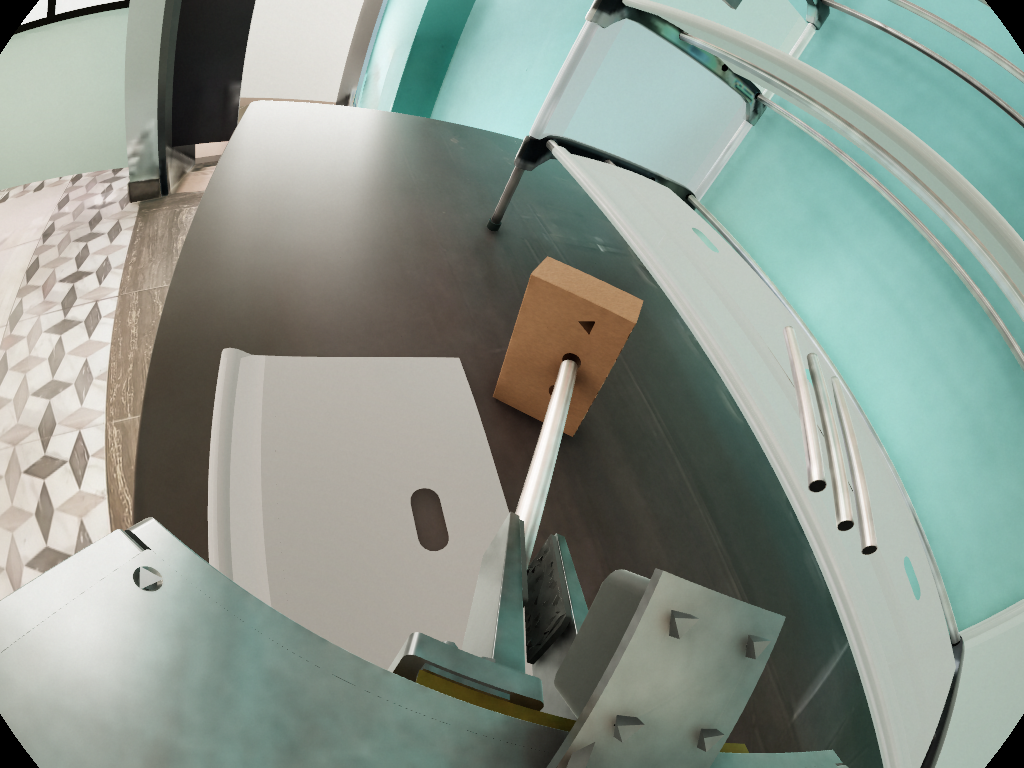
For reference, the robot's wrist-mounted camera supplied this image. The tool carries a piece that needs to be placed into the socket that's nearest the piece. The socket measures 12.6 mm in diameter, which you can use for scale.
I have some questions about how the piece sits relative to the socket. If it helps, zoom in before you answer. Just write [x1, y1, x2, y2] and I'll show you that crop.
[520, 330, 620, 430]
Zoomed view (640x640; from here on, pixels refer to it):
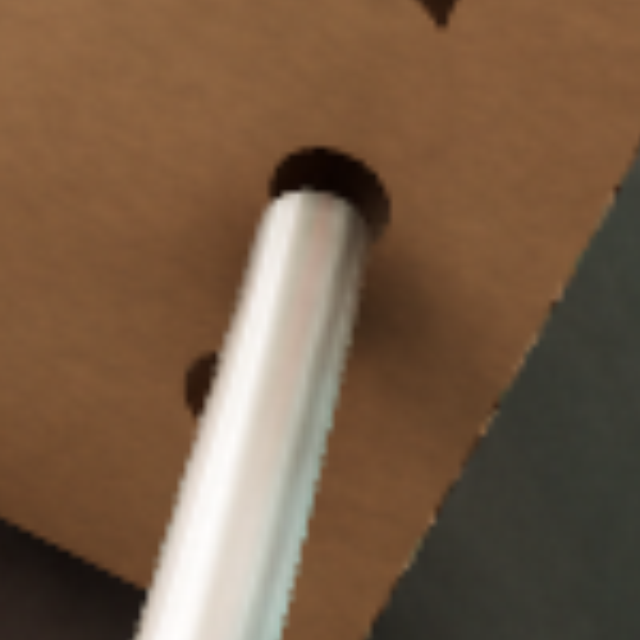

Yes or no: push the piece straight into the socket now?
No. Swing the piece's back end 7 deg left and 6 deg to the far side, pivoting on its leading end. Move the piece 4.1 mm to the near side. Then push it straight in.
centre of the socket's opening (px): [329, 201]
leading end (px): [314, 238]
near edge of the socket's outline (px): [353, 156]
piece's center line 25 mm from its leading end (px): [276, 383]
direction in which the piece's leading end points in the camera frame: [0.25, -0.57, 0.78]
